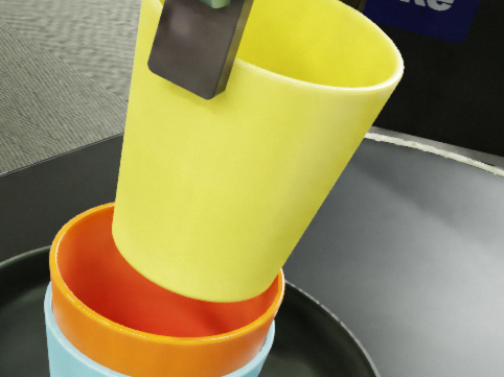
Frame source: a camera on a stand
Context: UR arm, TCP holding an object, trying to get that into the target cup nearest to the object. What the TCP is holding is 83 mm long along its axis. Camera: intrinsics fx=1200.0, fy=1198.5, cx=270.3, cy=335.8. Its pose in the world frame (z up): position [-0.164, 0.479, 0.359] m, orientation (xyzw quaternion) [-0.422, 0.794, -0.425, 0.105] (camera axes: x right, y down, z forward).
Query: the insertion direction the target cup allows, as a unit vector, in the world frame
[0.00, 0.00, -1.00]

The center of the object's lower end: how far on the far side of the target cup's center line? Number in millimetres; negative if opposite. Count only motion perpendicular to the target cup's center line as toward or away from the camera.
-1

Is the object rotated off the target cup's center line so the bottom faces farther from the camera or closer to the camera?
Closer

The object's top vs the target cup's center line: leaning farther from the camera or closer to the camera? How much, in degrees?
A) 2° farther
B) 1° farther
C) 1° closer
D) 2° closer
A

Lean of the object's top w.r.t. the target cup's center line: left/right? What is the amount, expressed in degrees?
8° right

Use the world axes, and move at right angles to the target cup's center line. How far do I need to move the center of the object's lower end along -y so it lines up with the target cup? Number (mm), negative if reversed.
-4

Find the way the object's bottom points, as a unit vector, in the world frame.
[0.06, 0.13, -0.99]

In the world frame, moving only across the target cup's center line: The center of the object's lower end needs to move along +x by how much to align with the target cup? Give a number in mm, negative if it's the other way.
5

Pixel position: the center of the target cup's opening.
(169, 265)

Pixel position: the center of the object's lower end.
(193, 252)

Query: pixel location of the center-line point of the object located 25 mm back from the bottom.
(216, 188)

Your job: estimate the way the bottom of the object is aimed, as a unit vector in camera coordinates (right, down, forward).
[-0.33, 0.76, 0.57]

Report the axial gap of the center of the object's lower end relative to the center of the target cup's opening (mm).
8

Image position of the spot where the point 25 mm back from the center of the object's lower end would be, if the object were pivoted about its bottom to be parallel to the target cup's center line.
(205, 187)

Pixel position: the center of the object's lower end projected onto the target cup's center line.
(173, 246)

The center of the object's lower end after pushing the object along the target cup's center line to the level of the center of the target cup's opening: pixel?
(189, 270)
